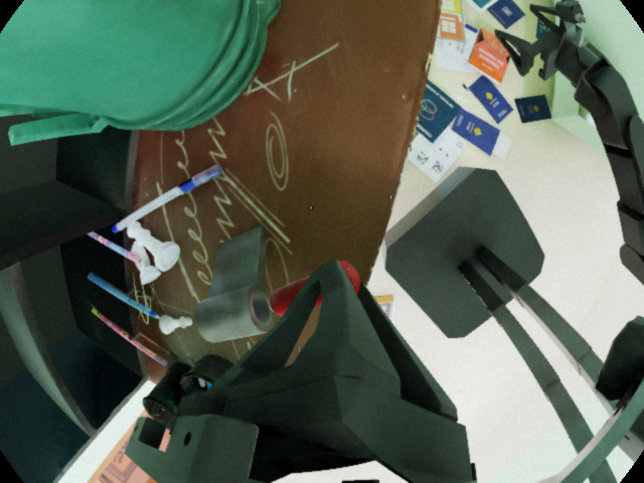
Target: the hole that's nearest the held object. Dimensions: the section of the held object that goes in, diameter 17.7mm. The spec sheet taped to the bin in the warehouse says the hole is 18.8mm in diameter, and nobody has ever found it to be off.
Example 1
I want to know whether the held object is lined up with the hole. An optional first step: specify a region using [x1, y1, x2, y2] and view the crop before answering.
[230, 260, 340, 370]
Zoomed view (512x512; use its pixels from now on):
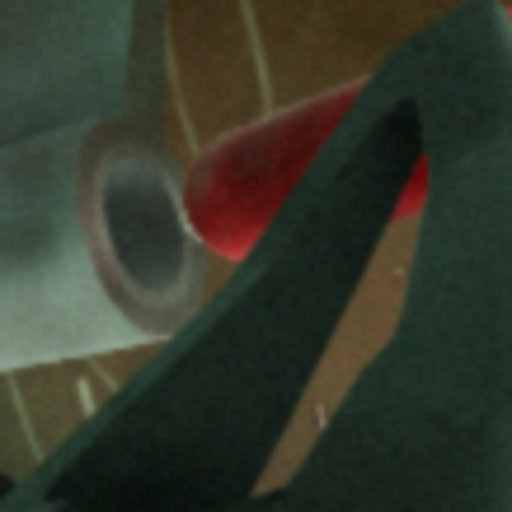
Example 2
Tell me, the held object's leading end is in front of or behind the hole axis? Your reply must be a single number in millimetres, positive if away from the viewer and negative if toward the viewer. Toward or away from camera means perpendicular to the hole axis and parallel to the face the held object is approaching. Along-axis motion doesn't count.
+8.1
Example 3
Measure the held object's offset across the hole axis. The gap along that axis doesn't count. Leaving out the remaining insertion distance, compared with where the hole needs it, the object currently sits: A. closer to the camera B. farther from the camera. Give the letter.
B
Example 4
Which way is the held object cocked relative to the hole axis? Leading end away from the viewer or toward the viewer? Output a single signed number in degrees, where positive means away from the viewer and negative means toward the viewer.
+26
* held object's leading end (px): (203, 211)
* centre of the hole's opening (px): (145, 224)
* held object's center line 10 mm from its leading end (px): (244, 197)
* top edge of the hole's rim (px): (126, 157)
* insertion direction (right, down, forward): [-0.91, 0.32, 0.25]
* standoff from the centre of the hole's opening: 4.8 mm
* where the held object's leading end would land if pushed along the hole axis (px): (174, 219)
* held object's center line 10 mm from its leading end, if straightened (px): (266, 194)
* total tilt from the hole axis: 26°
